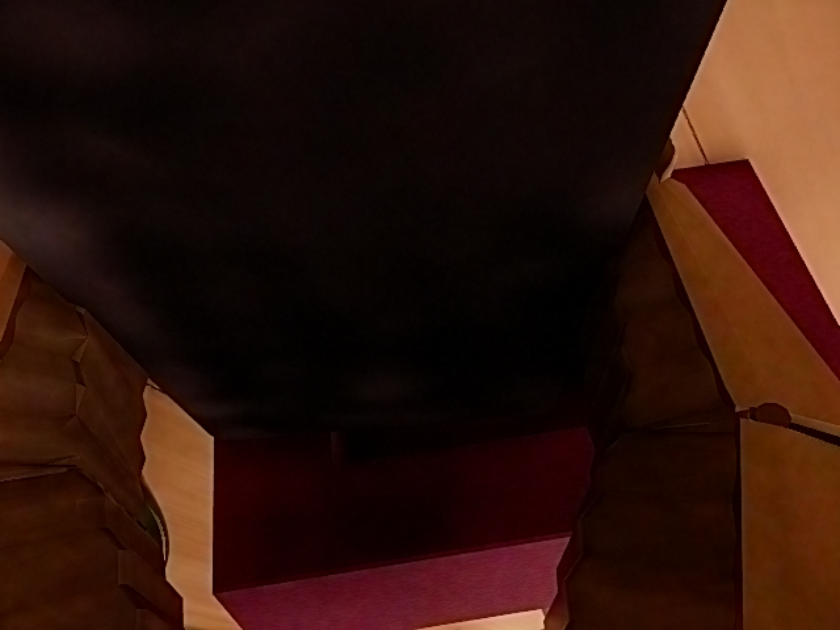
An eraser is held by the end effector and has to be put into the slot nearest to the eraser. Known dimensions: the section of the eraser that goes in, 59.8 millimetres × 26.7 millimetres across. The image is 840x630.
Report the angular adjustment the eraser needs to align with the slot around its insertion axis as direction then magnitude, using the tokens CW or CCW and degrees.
CCW 4.2

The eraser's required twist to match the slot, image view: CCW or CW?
CCW

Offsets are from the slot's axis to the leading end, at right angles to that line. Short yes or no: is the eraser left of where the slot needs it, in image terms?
Yes

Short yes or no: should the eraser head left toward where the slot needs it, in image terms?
No

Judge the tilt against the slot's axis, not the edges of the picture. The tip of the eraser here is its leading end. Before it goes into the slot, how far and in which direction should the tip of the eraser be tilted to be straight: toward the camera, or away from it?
11.4° toward the camera

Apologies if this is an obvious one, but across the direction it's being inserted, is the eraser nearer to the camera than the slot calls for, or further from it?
nearer

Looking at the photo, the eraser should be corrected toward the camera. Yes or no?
No
